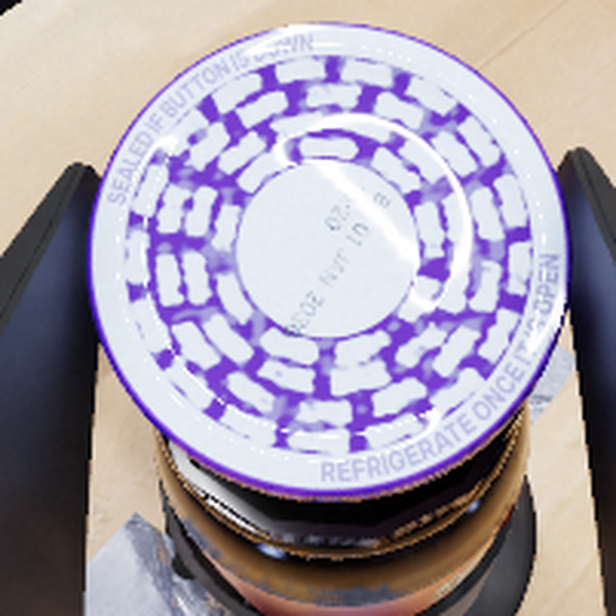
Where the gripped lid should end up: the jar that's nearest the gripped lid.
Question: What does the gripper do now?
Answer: Swing the gripped lid's back end 15° away from the viewer, pivoting on its bottom. Move the gripped lid 5.5 mm toward the viewer. Then guide it straight on.
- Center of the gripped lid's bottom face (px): (329, 258)
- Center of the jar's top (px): (335, 350)
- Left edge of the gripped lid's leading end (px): (94, 274)
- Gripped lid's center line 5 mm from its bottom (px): (327, 250)
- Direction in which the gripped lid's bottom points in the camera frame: [-0.04, 0.32, 0.95]
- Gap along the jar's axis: 20.2 mm
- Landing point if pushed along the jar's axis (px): (333, 317)
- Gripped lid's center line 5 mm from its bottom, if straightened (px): (327, 241)
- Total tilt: 15°
